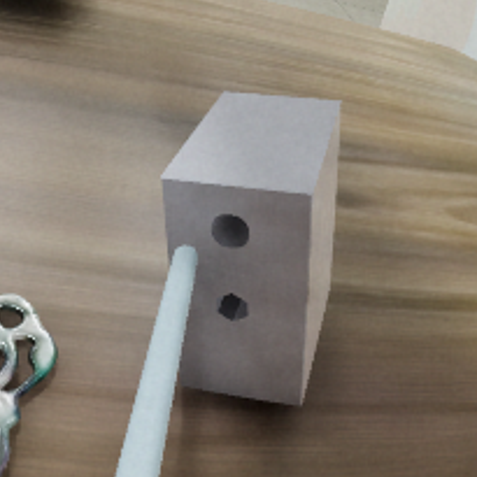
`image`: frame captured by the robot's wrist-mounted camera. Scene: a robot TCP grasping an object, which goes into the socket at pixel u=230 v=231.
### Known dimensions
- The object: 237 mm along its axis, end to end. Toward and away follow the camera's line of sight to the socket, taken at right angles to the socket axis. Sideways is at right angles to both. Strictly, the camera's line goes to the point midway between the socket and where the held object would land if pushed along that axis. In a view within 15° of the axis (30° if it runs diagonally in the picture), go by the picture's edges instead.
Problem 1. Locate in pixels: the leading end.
(186, 252)

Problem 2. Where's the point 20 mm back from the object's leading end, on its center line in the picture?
(170, 324)

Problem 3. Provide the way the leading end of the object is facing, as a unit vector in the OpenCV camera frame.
[0.06, -0.42, 0.91]

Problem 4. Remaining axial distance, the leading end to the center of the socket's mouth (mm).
4.6 mm

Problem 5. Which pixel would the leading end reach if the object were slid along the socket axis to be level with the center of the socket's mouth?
(194, 238)

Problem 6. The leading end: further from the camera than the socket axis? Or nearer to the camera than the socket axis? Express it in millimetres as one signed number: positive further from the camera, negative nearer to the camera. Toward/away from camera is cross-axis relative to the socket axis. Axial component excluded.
5.2

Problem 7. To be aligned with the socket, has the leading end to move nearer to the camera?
yes

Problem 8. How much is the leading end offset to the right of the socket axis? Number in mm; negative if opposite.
-5.1

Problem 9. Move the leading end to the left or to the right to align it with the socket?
right

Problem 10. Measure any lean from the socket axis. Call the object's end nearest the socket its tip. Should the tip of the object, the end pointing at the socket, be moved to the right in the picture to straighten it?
Yes

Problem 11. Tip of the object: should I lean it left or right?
Right.

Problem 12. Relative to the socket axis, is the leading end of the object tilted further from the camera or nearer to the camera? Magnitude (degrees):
6.2° further

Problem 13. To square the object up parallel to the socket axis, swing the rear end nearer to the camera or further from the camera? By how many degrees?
6.2° further
